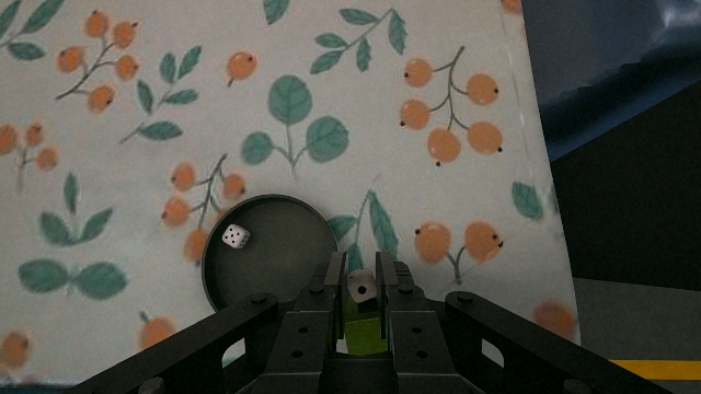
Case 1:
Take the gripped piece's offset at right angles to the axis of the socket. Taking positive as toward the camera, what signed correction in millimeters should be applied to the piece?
-2.0 mm

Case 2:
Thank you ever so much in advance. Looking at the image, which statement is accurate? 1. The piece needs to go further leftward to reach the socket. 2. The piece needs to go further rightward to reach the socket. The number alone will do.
2

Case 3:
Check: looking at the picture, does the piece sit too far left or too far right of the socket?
Too far left

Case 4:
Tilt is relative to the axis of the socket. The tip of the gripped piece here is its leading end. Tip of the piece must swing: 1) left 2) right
1

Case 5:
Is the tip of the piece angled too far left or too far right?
Too far right

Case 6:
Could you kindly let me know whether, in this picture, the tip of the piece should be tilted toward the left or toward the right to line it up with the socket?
The tip should be tilted toward the left.
